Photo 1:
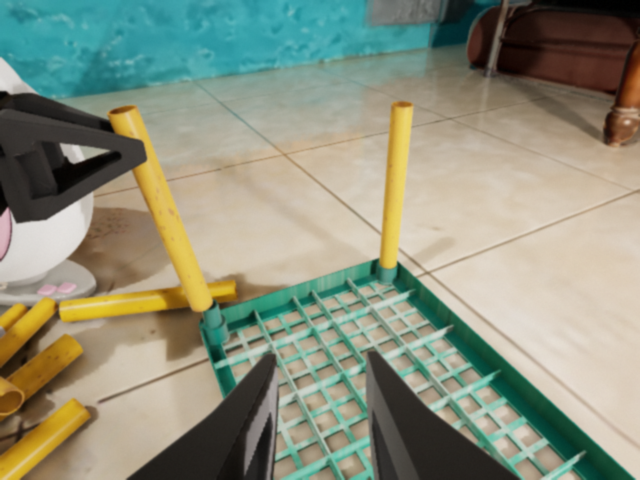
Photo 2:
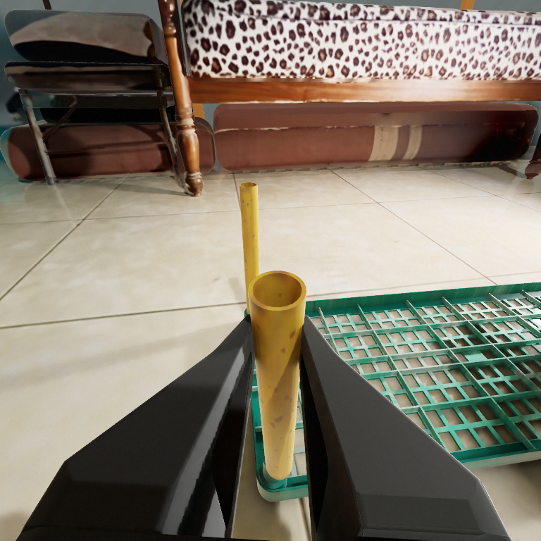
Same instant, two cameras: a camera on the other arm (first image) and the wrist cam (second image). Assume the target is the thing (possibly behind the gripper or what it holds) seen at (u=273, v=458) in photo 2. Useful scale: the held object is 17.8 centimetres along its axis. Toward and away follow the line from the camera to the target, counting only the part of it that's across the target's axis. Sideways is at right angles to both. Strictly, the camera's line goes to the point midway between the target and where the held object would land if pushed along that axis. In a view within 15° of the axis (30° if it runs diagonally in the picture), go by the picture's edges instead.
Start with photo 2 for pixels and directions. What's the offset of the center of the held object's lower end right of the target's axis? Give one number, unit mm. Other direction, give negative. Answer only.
4.4
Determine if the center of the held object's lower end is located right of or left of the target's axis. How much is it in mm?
Right, 4.4 mm
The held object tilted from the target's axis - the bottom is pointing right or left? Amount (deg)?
Right, 1°
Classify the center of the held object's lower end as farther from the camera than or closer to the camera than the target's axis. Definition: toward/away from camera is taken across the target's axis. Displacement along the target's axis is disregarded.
Closer
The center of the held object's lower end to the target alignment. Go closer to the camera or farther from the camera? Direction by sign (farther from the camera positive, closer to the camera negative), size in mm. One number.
5.8
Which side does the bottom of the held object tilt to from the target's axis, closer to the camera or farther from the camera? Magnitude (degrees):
Farther, 7°
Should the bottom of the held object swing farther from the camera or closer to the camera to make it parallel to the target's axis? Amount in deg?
Closer, 7°
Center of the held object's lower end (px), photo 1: [202, 304]
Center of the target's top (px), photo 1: [209, 304]
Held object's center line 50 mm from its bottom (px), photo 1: [184, 261]
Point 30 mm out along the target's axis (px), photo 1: [203, 279]
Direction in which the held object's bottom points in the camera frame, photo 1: [0.14, 0.81, 0.57]
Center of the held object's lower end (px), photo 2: [278, 464]
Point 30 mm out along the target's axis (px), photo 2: [273, 438]
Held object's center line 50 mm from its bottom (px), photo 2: [278, 437]
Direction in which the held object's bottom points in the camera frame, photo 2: [0.02, 0.77, 0.64]
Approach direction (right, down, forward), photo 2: [0.00, 0.84, 0.54]
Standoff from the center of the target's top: 5.9 mm
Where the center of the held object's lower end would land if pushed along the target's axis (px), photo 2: [278, 467]
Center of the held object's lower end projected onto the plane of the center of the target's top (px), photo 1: [203, 309]
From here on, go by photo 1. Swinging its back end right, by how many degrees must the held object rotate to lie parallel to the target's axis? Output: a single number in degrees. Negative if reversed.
7
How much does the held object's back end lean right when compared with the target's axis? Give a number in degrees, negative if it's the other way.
-7
